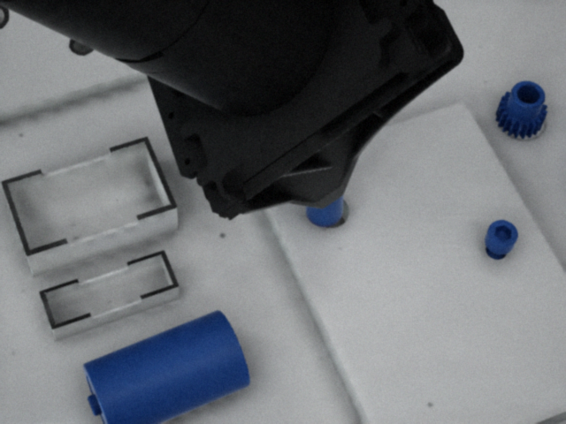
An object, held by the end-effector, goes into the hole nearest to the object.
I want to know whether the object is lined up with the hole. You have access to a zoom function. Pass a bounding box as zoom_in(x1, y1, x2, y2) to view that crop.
zoom_in(280, 150, 380, 250)
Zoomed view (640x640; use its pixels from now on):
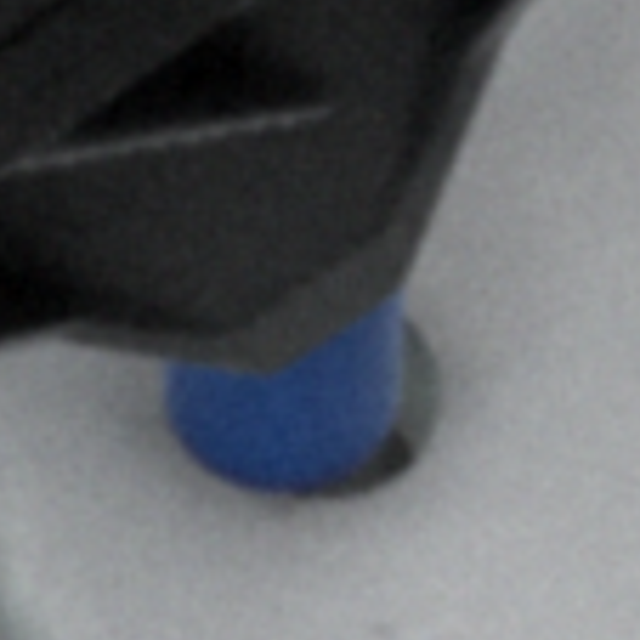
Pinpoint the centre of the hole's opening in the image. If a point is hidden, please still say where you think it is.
[316, 388]
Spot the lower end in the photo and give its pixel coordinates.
[281, 392]
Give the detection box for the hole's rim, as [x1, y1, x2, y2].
[193, 281, 440, 496]
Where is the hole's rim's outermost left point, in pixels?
[193, 369]
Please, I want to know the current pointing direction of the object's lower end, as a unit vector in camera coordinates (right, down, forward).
[0.02, 0.49, 0.87]
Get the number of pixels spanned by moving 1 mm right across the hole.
14.8
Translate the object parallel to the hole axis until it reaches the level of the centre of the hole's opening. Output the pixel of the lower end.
[277, 413]
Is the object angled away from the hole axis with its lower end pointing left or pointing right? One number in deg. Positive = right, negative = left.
3
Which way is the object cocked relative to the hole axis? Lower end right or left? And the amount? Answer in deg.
right, 3 deg
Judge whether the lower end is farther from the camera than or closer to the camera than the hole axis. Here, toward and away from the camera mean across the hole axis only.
closer
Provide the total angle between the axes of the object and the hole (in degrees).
4 deg
